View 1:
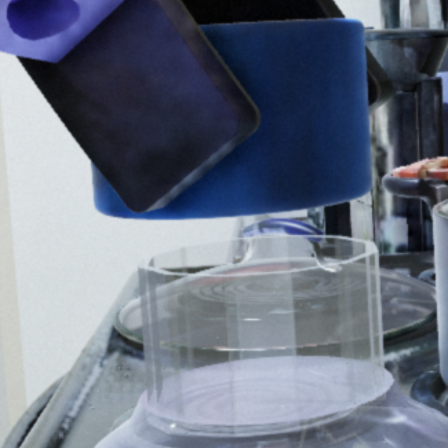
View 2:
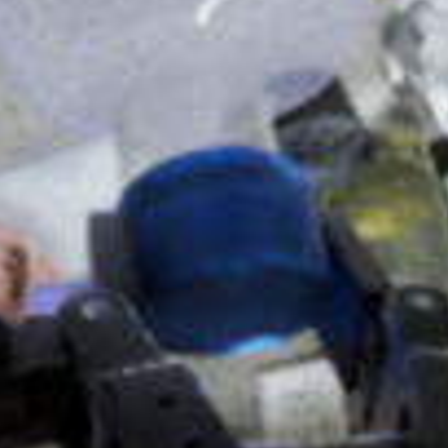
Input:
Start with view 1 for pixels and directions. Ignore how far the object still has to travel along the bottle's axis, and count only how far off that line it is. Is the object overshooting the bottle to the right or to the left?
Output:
left

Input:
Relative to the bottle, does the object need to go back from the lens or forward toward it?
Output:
Forward toward the lens, 3.1 mm.

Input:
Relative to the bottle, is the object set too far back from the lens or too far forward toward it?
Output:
Too far back from the lens, 3.1 mm.
